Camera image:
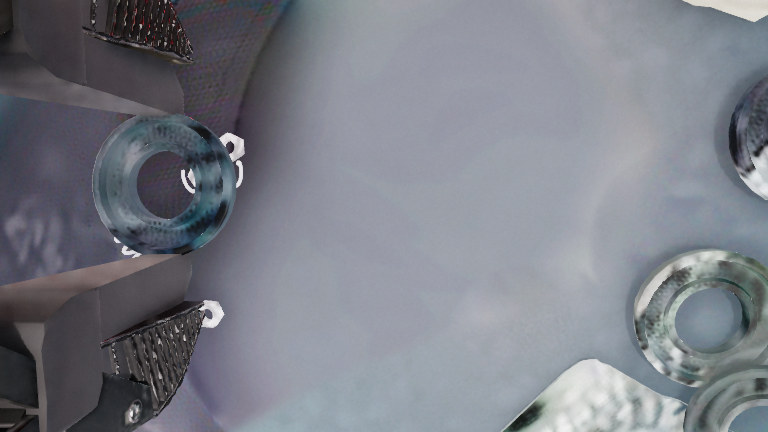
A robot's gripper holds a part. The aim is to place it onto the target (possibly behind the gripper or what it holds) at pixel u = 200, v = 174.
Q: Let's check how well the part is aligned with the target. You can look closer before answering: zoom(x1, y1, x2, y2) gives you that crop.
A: zoom(70, 80, 280, 290)
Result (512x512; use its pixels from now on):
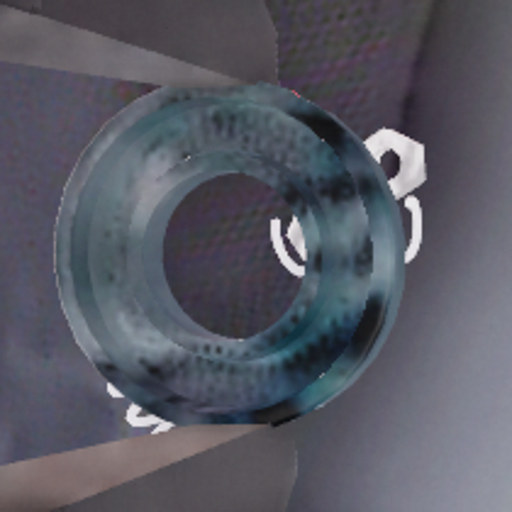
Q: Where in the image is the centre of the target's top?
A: [319, 230]
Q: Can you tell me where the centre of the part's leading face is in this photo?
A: [241, 256]
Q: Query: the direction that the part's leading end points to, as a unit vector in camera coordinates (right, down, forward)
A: [0.10, -0.05, 0.99]
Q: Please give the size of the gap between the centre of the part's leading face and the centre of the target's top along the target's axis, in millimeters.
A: 6.0 mm
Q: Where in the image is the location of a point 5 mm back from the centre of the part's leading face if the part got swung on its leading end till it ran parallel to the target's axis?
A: [222, 256]
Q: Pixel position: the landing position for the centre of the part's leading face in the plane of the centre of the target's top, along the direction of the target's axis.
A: [262, 255]
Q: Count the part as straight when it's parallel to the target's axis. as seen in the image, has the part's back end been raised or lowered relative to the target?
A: it's been raised.
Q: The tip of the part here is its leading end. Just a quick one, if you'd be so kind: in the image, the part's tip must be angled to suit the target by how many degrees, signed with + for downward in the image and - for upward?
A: -2°
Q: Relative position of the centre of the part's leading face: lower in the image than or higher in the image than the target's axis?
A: lower
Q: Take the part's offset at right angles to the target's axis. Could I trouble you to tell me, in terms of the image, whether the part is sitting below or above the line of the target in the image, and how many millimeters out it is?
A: Below, 3.3 mm
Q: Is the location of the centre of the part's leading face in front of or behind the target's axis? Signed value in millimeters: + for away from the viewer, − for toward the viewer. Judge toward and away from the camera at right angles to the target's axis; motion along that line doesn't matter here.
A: 8.6
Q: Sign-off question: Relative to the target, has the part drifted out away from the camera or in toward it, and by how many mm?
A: Out away from the camera, 8.6 mm
